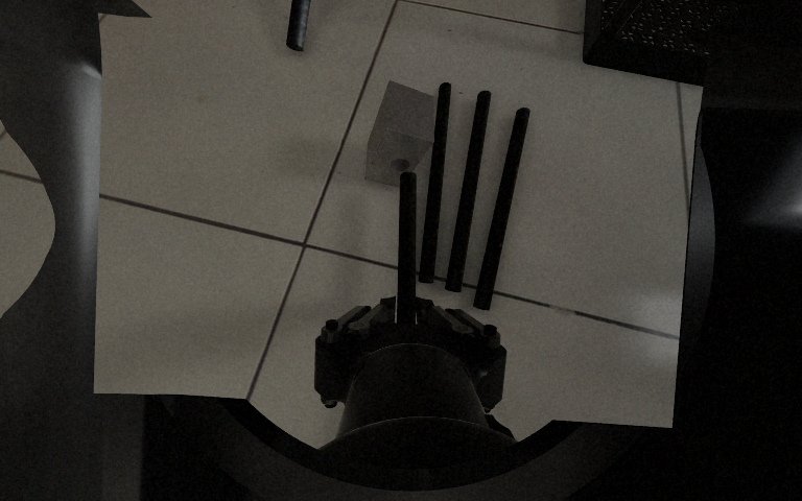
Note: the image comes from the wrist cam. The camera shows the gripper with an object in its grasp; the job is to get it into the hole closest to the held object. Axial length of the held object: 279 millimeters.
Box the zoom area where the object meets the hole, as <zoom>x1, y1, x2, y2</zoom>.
<zoom>350, 130, 460, 240</zoom>
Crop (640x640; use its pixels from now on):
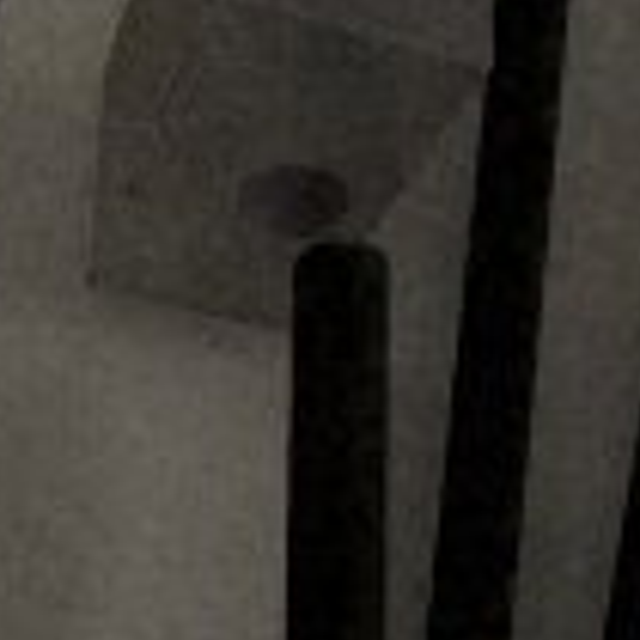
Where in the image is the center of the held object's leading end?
(342, 267)
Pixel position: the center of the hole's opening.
(294, 202)
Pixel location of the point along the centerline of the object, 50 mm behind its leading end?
(338, 516)
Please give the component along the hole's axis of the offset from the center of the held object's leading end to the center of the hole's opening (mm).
14 mm
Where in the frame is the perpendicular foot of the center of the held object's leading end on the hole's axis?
(291, 267)
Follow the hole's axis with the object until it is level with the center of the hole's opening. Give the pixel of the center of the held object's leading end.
(343, 202)
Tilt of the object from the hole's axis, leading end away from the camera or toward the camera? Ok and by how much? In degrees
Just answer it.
toward, 1°
